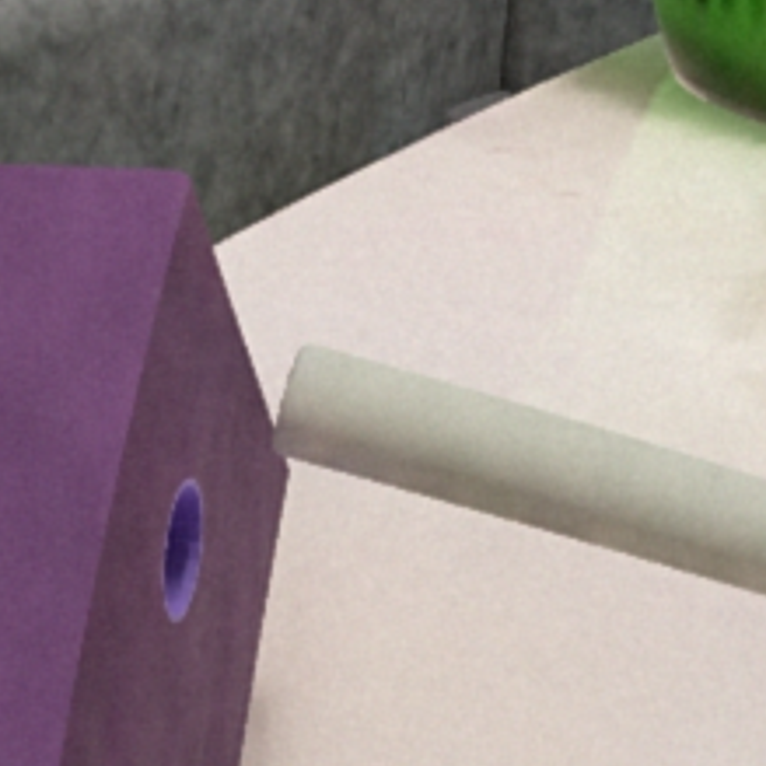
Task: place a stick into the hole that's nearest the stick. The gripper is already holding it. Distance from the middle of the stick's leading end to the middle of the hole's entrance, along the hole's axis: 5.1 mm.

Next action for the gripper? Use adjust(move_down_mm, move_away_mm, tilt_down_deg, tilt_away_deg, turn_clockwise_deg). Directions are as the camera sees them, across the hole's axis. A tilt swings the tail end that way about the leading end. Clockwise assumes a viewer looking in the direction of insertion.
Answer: adjust(10.9, -3.7, -10, -6, 0)
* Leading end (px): (286, 397)
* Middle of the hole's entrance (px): (183, 550)
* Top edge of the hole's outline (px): (190, 483)
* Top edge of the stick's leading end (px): (303, 340)
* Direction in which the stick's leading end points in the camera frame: [-0.96, -0.27, -0.11]
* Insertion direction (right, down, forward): [-0.99, -0.12, 0.02]
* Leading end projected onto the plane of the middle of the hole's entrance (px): (214, 390)
